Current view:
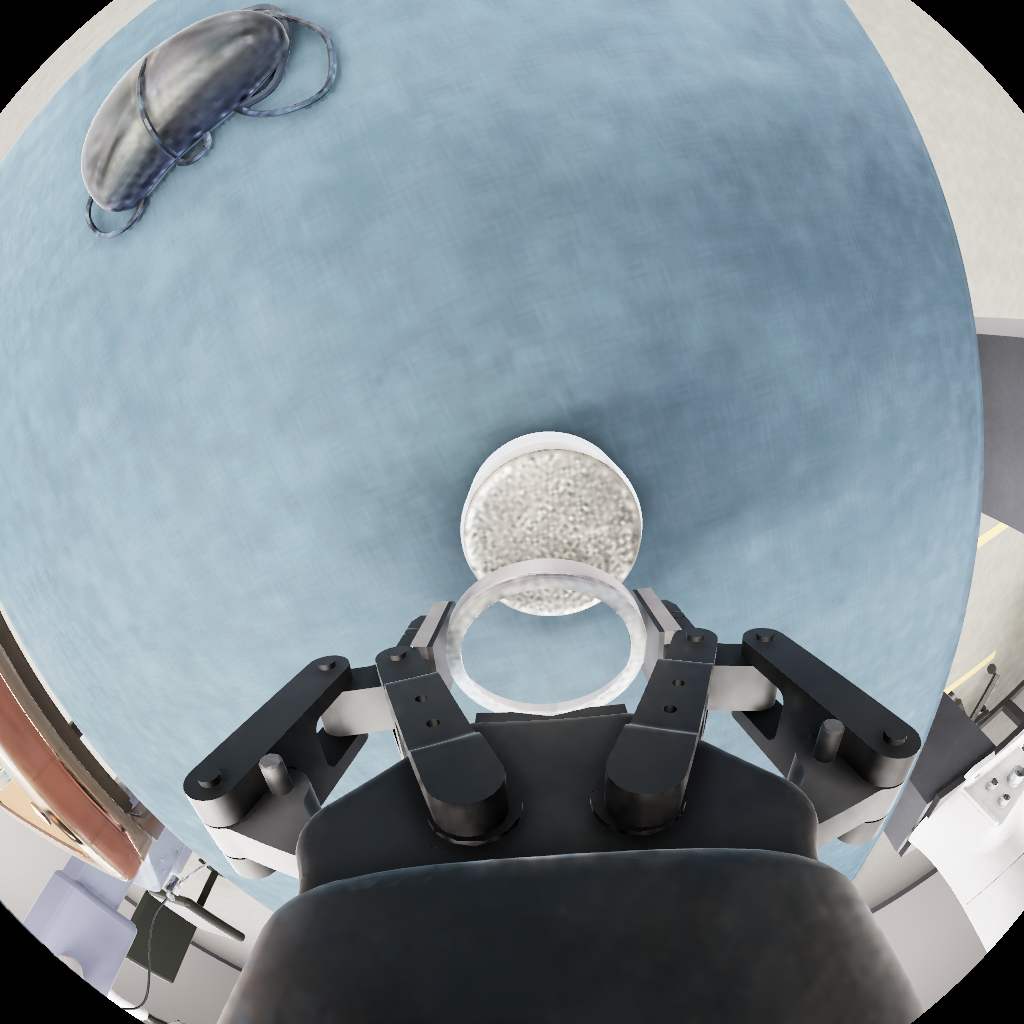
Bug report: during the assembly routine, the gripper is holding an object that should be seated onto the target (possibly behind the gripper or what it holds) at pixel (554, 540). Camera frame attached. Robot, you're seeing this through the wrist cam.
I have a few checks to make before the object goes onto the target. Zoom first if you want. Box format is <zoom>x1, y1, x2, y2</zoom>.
<zoom>270, 340, 730, 800</zoom>
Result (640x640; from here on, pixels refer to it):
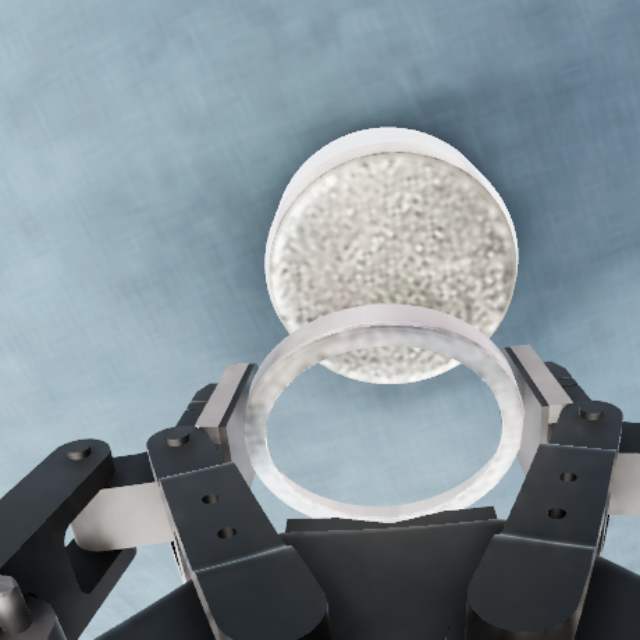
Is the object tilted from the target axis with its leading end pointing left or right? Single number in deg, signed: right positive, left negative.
1
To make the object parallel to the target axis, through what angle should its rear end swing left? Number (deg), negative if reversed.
-1
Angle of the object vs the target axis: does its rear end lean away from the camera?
Yes
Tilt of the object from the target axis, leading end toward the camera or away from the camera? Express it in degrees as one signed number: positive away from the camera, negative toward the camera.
-5
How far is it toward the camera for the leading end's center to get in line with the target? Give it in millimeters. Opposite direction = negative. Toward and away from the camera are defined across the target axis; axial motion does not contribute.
30.5
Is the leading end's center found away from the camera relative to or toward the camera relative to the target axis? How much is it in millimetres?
30.5 mm away
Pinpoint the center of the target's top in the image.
(395, 279)
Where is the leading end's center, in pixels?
(383, 420)
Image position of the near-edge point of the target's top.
(378, 154)
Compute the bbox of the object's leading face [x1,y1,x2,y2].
[248, 303, 517, 508]
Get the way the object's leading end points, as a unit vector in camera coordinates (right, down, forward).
[0.02, -0.41, 0.91]
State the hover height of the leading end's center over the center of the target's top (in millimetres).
9.5
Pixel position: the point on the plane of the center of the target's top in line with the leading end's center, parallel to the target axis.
(381, 397)
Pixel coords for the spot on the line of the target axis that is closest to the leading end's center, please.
(398, 296)
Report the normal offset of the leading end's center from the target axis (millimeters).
31.3
